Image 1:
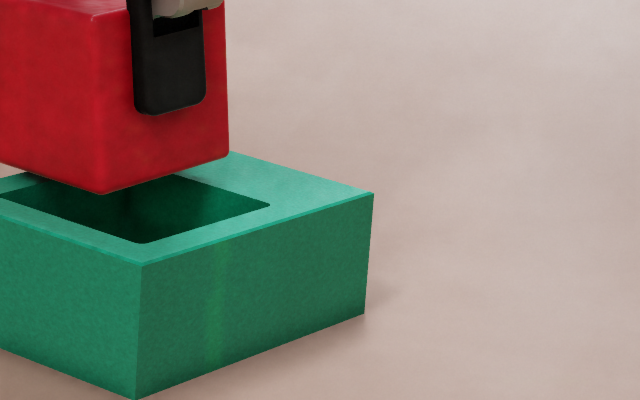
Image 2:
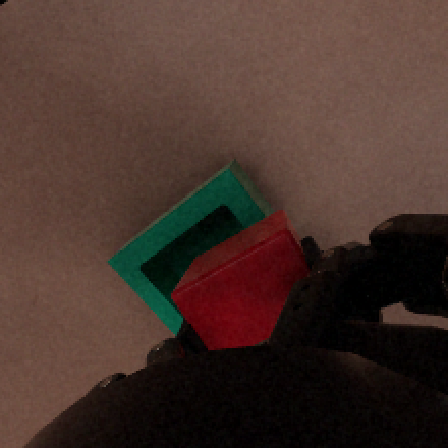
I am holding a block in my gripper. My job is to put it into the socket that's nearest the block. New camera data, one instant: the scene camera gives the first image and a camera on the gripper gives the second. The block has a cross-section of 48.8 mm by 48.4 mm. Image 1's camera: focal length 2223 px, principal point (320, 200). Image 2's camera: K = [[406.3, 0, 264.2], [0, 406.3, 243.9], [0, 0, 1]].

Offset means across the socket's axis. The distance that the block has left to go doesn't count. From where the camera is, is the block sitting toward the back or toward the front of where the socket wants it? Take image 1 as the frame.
back

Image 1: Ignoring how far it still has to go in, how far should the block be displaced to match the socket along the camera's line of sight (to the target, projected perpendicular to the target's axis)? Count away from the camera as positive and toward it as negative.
-22 mm

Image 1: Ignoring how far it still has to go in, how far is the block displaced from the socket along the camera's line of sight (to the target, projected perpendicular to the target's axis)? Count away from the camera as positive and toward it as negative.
+22 mm

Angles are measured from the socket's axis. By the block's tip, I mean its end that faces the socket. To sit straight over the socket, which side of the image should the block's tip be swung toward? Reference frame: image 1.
Left

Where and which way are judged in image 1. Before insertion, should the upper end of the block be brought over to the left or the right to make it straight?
right

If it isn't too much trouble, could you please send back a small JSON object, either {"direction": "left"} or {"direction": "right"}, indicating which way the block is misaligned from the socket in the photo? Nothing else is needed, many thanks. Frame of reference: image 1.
{"direction": "left"}

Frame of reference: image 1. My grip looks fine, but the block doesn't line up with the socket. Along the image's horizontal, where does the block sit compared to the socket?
To the left of it.
